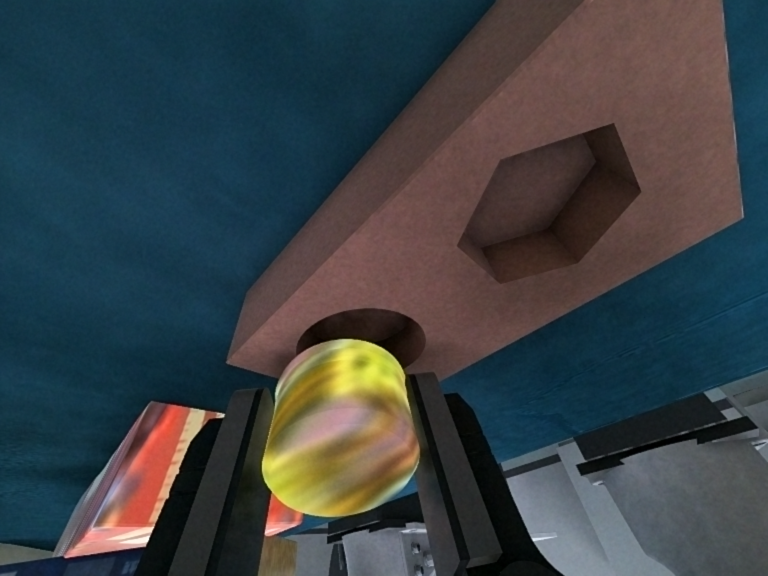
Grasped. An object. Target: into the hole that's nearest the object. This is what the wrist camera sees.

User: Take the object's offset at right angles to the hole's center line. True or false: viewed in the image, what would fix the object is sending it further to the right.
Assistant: True
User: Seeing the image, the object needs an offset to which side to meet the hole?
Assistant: The right
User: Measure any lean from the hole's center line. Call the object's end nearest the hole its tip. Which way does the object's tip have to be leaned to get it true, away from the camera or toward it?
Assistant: Toward
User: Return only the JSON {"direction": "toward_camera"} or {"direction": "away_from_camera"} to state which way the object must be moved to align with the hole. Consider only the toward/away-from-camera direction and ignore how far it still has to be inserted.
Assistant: {"direction": "toward_camera"}
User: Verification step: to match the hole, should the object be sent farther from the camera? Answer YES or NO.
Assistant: NO
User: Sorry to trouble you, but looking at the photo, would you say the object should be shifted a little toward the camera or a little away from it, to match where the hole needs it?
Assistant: toward
